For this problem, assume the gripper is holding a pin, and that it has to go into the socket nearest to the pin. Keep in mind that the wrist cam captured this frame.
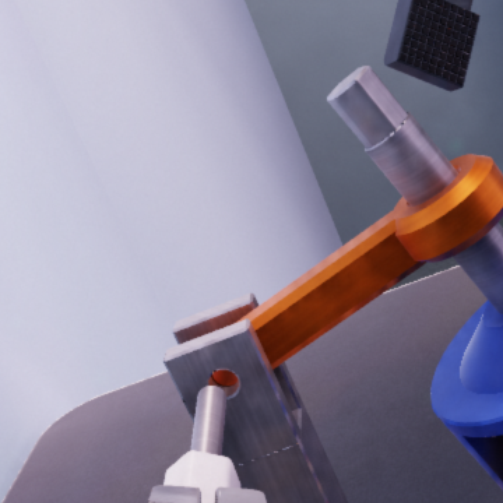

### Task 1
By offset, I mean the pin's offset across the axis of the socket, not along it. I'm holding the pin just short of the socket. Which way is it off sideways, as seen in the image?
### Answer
Left.
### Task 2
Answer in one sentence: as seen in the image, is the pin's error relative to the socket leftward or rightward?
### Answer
Its error is leftward.
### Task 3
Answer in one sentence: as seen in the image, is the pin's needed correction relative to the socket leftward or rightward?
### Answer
Its needed correction is rightward.
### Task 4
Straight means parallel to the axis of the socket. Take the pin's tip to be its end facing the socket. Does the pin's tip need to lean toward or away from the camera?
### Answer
It needs to lean away from the camera.
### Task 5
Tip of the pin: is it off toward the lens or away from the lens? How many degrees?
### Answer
Toward the lens, 7°
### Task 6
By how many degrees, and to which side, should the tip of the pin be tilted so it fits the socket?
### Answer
3° to the right
